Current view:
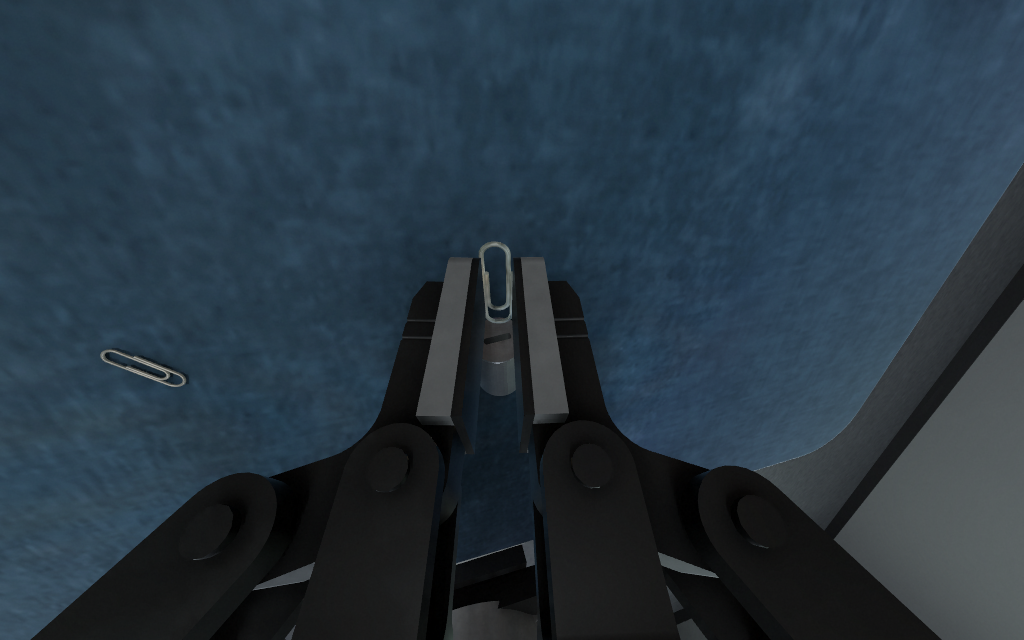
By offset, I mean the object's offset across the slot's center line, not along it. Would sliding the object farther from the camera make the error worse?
No
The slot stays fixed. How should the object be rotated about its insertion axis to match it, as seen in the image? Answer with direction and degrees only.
counterclockwise 15 degrees
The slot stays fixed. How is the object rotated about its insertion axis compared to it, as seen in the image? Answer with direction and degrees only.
clockwise 15 degrees
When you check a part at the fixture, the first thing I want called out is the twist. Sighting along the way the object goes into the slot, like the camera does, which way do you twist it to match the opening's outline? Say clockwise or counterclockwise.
counterclockwise
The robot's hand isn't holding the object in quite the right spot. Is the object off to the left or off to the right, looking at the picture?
It's off to the right.
